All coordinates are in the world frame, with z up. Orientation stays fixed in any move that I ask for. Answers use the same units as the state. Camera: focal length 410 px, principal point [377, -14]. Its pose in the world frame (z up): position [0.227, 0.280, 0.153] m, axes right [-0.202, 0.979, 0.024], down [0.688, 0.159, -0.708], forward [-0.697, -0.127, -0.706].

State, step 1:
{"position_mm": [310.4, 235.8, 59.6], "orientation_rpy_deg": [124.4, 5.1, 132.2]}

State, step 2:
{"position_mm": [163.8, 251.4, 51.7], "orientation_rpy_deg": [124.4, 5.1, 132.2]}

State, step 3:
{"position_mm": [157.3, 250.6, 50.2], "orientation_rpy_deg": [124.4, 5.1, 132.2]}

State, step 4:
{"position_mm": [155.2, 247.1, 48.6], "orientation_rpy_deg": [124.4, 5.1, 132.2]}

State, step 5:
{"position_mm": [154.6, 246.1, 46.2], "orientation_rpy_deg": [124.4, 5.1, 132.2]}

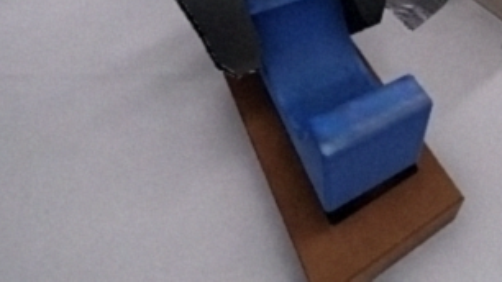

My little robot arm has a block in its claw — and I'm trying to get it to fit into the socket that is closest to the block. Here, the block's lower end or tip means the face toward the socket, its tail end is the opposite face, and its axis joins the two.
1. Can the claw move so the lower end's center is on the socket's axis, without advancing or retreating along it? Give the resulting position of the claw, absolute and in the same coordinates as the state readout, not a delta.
[152.2, 245.8, 46.2]
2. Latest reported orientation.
[124.4, 5.1, 132.2]
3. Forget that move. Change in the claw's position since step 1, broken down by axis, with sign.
[-155.8, 10.3, -13.4]
